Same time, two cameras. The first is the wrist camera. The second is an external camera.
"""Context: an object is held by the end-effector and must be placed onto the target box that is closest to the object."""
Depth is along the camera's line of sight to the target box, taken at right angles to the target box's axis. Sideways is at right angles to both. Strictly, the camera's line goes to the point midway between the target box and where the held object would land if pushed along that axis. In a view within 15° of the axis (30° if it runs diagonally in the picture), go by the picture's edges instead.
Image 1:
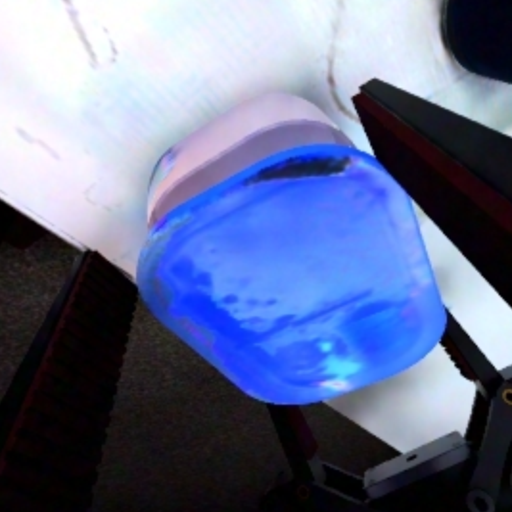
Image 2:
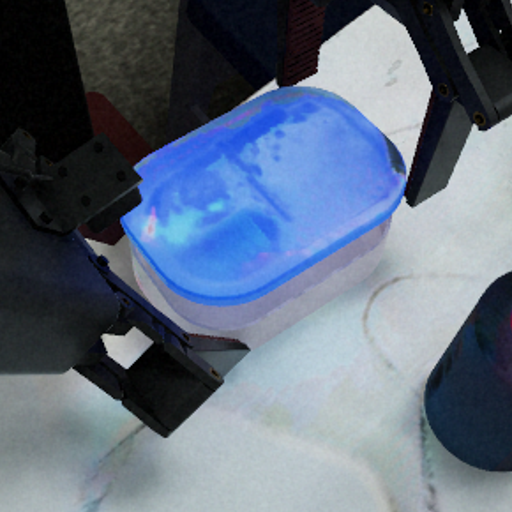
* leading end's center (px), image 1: (306, 305)
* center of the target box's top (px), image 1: (290, 264)
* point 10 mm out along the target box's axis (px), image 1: (296, 279)
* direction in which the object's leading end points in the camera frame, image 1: [-0.10, -0.61, 0.79]
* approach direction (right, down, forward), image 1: [-0.19, -0.58, 0.79]
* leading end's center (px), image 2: (262, 191)
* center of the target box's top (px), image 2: (261, 218)
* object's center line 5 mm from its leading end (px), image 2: (262, 184)
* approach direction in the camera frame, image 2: [0.02, 0.48, 0.88]
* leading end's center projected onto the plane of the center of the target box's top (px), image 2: (260, 217)
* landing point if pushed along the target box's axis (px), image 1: (288, 265)
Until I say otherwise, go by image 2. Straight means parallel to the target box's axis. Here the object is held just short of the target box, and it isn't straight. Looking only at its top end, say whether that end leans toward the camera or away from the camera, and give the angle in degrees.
Away from the camera, 5°
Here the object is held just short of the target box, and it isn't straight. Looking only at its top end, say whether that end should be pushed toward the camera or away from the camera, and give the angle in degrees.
Toward the camera, 5°
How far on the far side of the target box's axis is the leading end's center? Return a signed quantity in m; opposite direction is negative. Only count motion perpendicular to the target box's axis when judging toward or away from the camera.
0.0008
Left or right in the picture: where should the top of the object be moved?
Right
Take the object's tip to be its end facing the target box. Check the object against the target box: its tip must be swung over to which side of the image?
Left
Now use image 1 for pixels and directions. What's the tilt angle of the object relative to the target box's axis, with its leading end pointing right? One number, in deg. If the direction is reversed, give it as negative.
5
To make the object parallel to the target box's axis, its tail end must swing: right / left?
right
